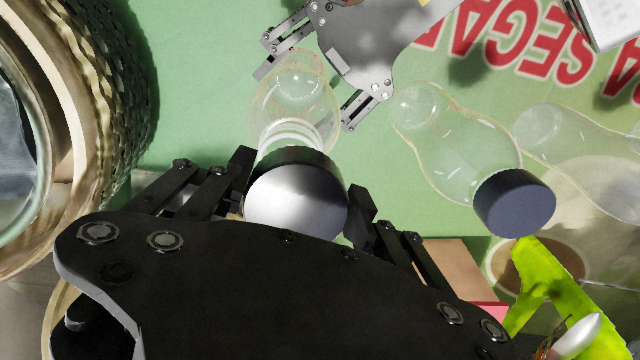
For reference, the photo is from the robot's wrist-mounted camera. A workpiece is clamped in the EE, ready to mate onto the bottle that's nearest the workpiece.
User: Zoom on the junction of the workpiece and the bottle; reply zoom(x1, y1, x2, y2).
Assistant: zoom(210, 90, 400, 280)
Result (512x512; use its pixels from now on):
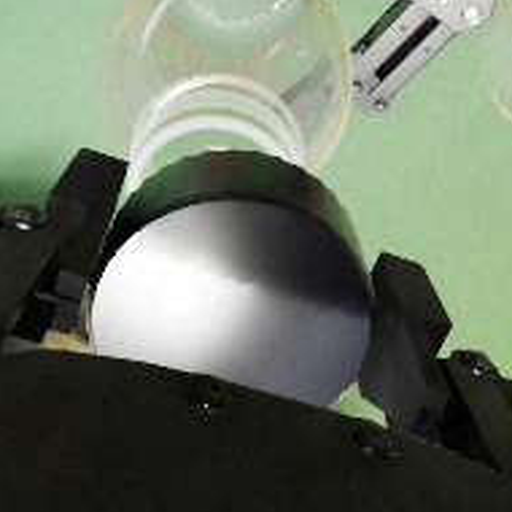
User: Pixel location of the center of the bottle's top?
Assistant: [213, 200]
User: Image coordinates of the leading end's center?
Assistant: [234, 271]
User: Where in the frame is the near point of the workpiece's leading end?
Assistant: [244, 148]
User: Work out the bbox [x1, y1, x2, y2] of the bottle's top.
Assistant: [125, 118, 300, 274]
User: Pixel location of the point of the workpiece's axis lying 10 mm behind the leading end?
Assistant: [233, 302]
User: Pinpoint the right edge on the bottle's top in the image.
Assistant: [301, 207]
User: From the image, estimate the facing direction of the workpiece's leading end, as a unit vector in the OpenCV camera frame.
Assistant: [-0.06, -0.42, 0.91]
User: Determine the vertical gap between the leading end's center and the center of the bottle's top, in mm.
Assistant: 31.5
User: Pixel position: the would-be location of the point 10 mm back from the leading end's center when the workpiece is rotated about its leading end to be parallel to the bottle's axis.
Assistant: [232, 307]
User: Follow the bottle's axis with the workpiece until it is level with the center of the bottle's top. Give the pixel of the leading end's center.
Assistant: [238, 183]
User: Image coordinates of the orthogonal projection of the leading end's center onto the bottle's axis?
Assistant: [204, 291]
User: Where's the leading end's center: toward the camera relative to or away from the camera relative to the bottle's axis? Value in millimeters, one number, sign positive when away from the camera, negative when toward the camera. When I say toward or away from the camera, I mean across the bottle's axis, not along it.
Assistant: -4.1
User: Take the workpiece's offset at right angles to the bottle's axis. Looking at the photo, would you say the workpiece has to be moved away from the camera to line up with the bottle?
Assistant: Yes
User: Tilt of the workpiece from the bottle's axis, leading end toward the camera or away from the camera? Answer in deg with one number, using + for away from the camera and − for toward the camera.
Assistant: +5
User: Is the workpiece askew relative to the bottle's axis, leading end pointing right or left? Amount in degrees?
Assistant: 1 deg left
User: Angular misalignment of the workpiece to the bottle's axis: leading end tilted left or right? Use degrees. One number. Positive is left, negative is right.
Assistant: +1
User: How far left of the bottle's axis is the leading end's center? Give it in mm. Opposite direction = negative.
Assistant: -4.4
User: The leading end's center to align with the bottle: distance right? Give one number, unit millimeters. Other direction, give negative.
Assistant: -4.4
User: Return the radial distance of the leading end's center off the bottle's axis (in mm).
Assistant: 6.0
